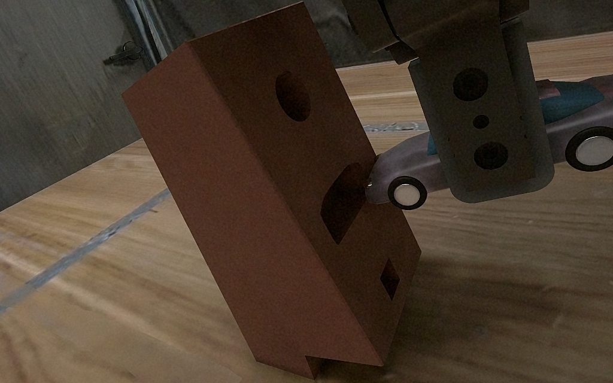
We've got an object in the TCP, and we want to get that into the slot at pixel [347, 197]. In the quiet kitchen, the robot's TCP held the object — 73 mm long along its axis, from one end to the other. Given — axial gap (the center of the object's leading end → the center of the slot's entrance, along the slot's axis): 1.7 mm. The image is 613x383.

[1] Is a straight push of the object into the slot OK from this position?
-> No. Tilt the object's rear end 2° down in the image and 9° towards the camera, pivoting on its leading end. Move the object 3.8 mm down in the image and 13.0 mm towards the camera. Then push it straight in.
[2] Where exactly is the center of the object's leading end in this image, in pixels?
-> (369, 180)
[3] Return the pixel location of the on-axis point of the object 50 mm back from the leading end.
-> (543, 131)
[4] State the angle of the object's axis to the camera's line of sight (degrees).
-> 70°
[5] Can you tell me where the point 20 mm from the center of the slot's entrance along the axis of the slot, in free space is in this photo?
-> (407, 184)
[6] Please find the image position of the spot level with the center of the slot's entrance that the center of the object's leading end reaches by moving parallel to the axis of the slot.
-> (364, 181)
